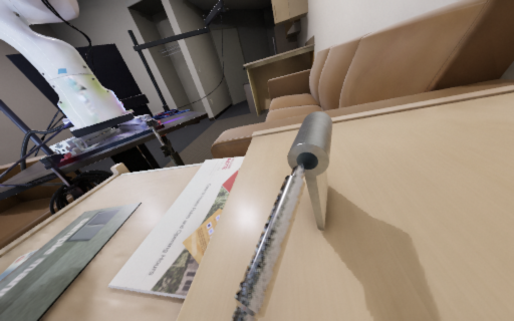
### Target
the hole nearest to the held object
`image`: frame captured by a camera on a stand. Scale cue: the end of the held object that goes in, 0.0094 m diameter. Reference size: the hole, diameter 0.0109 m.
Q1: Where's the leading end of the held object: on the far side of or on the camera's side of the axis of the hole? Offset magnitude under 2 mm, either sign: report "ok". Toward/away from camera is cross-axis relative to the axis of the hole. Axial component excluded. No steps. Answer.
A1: ok

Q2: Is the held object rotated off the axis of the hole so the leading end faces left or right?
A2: Right

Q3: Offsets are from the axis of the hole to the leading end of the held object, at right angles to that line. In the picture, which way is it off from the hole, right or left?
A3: left

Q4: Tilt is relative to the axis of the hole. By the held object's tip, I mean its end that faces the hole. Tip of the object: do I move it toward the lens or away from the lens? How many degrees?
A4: Away from the lens, 10°

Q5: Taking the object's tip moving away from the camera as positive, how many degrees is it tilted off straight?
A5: -10°

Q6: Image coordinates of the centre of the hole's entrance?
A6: (307, 161)

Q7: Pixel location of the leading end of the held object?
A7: (301, 163)

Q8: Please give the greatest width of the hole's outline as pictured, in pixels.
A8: 22

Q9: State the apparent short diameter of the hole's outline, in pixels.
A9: 17

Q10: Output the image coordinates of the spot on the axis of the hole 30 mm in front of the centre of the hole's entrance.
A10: (294, 205)

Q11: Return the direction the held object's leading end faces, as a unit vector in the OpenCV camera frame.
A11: [0.43, -0.68, 0.60]

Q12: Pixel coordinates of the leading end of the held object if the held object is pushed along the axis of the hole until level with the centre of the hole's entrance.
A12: (303, 158)
